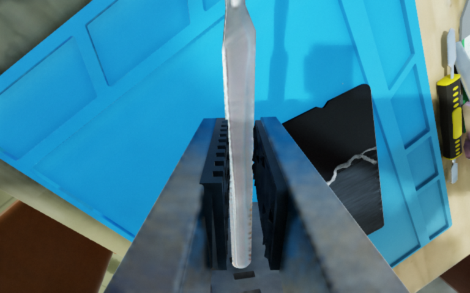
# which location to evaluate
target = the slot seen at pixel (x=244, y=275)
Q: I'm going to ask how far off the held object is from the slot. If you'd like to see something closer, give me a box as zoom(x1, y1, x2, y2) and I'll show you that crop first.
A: zoom(180, 193, 280, 293)
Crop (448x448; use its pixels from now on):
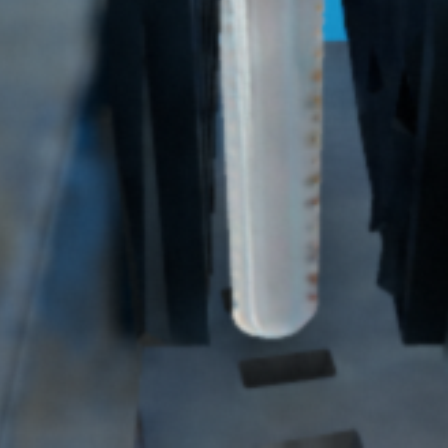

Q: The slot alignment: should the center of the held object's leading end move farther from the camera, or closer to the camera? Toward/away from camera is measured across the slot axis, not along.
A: Closer

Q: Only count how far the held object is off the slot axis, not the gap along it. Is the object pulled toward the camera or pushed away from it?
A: pushed
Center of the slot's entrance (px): (287, 368)

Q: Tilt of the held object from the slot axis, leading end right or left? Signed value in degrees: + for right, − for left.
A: +7.4

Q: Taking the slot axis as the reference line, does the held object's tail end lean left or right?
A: Left
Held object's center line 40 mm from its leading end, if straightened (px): (327, 53)
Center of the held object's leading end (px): (272, 331)
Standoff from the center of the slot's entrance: 1.7 mm

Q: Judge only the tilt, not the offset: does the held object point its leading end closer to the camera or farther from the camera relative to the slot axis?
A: Farther

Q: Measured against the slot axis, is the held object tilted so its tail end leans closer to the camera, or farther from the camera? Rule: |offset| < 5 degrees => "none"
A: Closer
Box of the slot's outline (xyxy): [237, 348, 338, 389]
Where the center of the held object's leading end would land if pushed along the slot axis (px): (270, 341)
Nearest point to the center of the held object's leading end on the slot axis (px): (290, 357)
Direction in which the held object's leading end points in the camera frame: [0.02, 0.90, 0.44]

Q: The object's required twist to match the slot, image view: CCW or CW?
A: CCW

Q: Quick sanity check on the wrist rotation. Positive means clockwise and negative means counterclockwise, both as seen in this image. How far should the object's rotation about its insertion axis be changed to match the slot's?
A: -11.4°
